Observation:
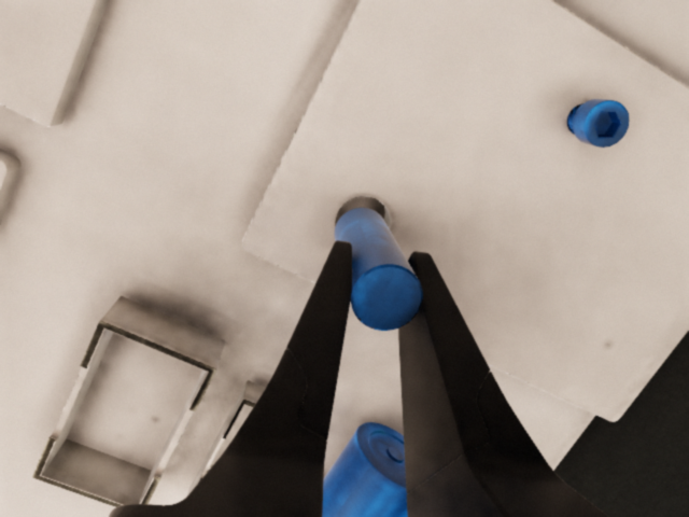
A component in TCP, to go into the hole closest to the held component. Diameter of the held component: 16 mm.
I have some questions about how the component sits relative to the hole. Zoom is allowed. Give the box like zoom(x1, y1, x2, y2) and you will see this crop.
zoom(290, 180, 450, 340)
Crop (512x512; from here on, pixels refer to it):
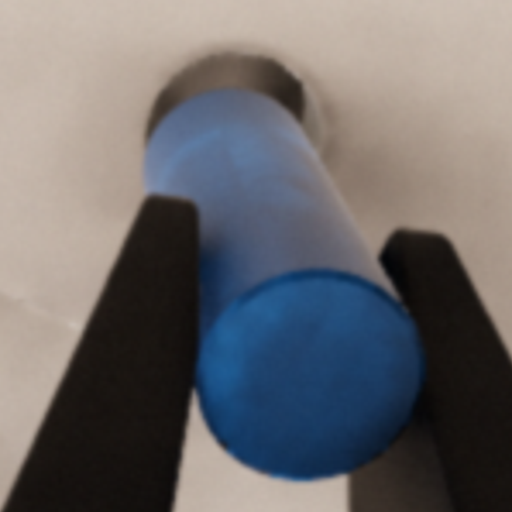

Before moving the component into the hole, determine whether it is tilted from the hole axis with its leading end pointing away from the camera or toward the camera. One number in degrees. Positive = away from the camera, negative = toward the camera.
-2

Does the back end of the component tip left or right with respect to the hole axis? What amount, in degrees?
right, 2°

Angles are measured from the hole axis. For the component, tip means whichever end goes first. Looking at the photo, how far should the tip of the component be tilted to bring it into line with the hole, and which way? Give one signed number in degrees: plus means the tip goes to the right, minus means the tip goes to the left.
2°

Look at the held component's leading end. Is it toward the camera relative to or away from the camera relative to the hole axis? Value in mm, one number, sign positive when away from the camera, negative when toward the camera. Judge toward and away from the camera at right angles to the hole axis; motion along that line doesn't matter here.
0.2

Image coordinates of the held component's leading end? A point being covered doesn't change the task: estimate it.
(226, 168)

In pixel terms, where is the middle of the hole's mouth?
(234, 140)

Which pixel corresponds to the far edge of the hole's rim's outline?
(259, 220)

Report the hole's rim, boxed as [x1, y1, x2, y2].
[147, 54, 322, 222]

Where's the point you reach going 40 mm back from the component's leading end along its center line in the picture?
(292, 330)

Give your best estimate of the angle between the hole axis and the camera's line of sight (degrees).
16°

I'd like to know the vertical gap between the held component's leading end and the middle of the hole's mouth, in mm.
7.4 mm

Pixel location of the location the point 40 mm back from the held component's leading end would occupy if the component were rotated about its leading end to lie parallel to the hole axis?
(271, 321)

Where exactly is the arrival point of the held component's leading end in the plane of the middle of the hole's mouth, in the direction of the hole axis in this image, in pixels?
(220, 147)
